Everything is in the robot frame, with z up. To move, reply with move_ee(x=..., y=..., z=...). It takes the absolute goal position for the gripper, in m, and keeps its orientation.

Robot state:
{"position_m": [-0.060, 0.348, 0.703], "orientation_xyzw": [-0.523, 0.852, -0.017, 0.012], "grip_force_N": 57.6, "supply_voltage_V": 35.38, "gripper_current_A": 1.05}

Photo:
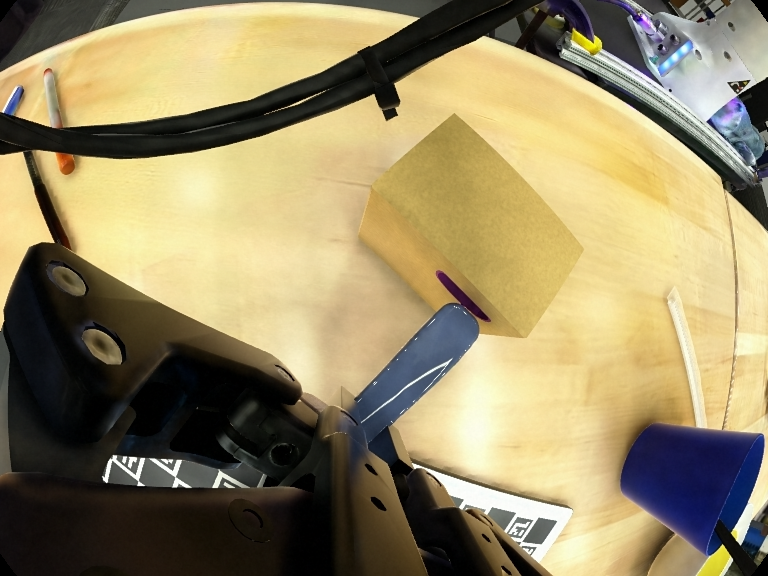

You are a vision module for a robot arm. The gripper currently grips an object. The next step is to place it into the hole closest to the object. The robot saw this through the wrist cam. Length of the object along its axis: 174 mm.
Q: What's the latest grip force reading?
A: 57.6 N
